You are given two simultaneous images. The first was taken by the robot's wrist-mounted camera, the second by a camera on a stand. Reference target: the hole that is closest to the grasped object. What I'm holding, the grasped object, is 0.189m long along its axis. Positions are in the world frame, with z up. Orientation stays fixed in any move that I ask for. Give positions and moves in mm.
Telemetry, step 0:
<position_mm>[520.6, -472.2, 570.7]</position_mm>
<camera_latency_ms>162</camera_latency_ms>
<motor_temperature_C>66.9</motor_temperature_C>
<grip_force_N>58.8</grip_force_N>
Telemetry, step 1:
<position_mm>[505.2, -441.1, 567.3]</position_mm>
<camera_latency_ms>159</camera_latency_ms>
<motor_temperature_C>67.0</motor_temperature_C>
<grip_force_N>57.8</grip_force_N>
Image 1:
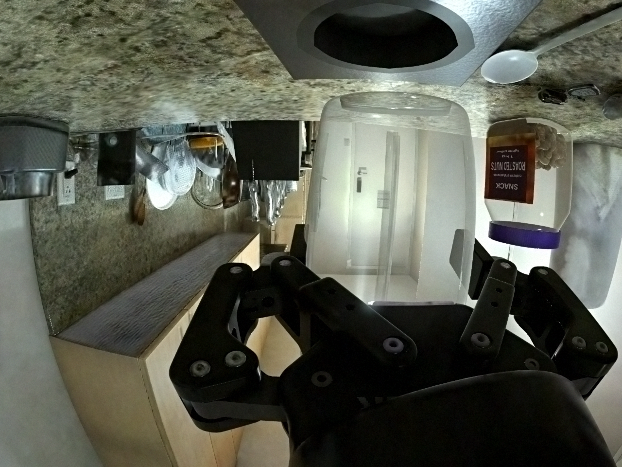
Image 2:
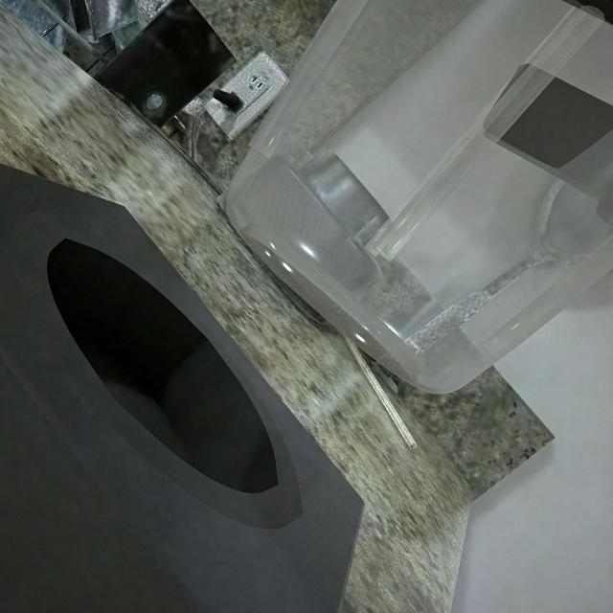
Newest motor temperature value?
67.0 C
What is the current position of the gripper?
[505.2, -441.1, 567.3]
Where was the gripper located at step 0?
[520.6, -472.2, 570.7]
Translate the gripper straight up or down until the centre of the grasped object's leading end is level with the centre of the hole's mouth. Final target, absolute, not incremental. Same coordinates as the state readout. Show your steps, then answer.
Now at [505.2, -441.1, 567.3]
Move by [0.0, 0.0, -37.9]
x: 505.2 + 0.0 = 505.2
y: -441.1 + 0.0 = -441.1
z: 567.3 - 37.9 = 529.4
Final answer: [505.2, -441.1, 529.4]
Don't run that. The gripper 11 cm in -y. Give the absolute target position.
[505.2, -551.1, 567.3]
